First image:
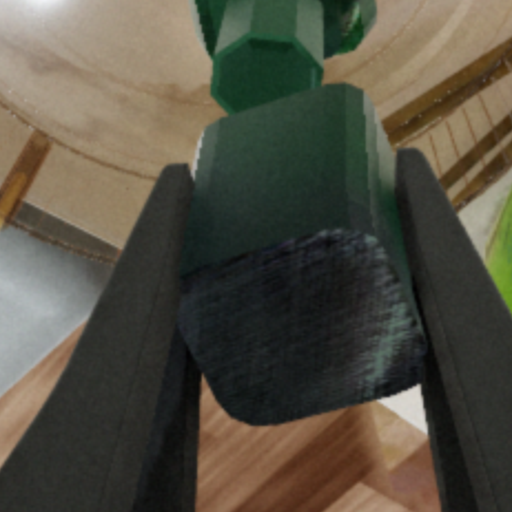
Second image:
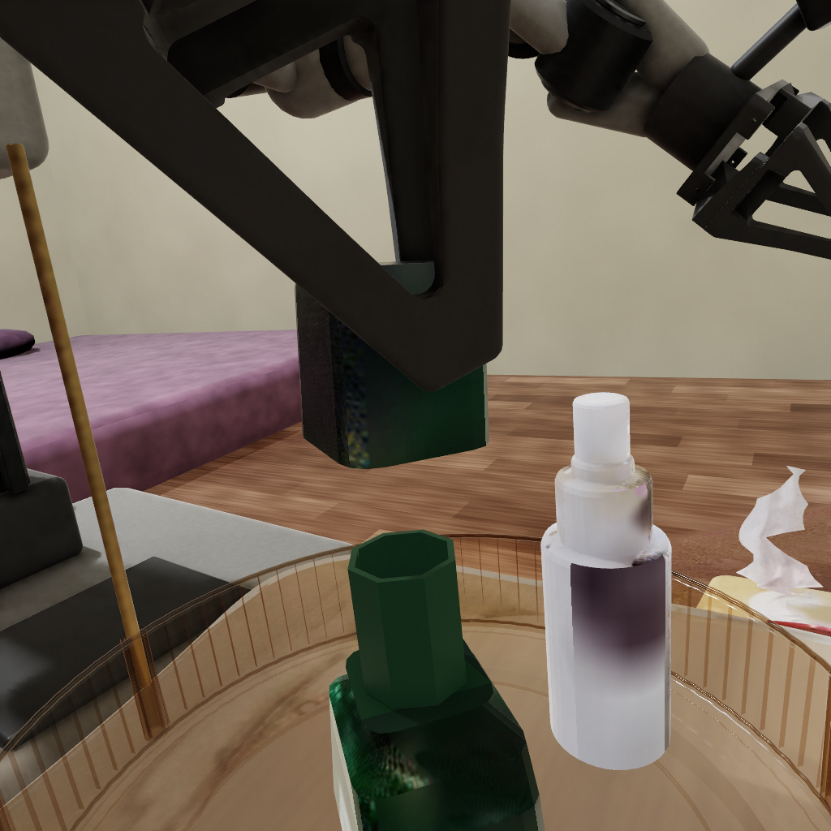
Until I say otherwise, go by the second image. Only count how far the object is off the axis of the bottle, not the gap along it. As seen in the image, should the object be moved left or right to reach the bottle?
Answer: Left

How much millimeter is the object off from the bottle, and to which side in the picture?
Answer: 1 mm to the right

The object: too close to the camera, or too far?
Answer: Too close

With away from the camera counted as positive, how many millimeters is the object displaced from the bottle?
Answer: -8 mm

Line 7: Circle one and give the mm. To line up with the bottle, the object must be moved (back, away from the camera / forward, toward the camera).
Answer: Back, away from the camera, 8 mm

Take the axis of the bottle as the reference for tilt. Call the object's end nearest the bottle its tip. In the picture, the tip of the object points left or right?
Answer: left

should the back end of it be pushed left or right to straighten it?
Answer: left

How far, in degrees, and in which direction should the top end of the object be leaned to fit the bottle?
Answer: 4° to the left
